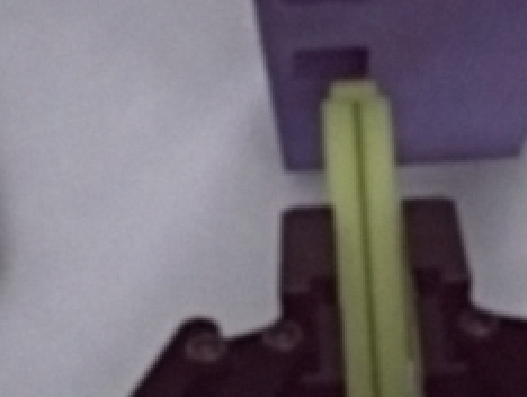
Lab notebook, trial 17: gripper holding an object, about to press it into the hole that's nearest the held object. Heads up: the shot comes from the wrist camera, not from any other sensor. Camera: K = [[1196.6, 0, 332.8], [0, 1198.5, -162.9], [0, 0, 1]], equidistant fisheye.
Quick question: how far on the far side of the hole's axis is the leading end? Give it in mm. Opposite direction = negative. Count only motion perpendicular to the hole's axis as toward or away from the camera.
6.6
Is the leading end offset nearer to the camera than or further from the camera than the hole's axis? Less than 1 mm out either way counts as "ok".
Further
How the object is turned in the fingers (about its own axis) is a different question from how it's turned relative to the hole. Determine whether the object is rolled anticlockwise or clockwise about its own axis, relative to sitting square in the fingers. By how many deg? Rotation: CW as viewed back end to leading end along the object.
0 degrees
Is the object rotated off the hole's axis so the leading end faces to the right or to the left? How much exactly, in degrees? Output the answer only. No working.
0 degrees
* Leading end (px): (352, 90)
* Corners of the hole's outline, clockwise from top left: (288, 49), (369, 45), (368, 75), (292, 80)
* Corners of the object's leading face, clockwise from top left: (329, 82), (376, 79), (374, 97), (330, 100)
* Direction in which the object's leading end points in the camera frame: [-0.06, -0.87, 0.50]
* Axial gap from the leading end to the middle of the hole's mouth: 2.3 mm
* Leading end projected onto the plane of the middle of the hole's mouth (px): (351, 76)
